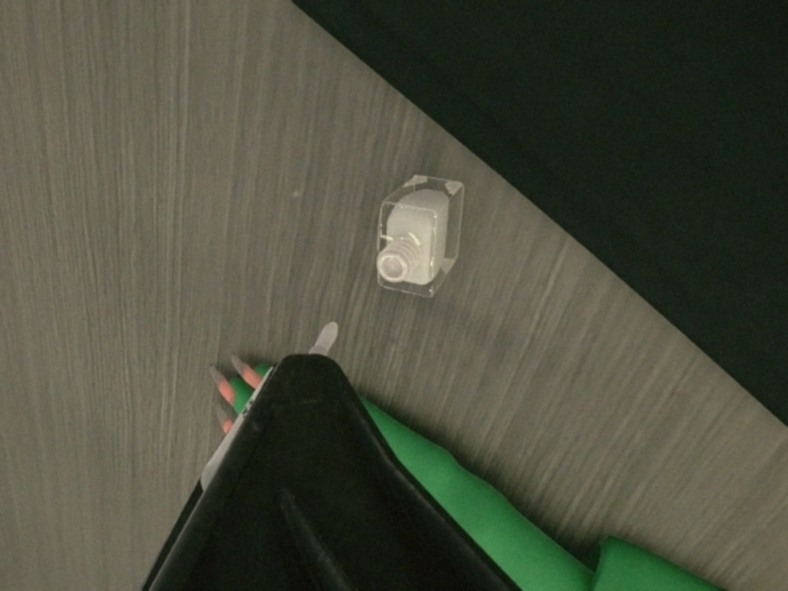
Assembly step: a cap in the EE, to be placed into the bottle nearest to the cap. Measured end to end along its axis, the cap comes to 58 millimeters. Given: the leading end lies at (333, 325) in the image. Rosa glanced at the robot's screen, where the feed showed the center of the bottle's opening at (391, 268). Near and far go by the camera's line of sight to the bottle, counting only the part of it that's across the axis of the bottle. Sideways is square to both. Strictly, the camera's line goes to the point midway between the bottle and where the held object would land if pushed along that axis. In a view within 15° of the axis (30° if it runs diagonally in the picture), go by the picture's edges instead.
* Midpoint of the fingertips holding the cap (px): (225, 408)
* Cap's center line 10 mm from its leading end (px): (321, 347)
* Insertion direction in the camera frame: [0.38, -0.45, 0.81]
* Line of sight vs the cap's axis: 38°
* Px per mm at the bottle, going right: 3.2
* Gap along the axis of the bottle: 39.5 mm
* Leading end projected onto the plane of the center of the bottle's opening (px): (391, 263)
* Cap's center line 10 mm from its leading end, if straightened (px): (315, 345)

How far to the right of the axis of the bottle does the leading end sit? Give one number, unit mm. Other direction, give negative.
-1.1

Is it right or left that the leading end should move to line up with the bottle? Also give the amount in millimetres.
Right, 1.1 mm

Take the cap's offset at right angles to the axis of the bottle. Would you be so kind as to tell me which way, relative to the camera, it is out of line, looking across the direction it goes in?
Toward the camera

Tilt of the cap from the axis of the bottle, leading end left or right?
Left

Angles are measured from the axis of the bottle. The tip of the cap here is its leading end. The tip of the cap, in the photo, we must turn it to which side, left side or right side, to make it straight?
right
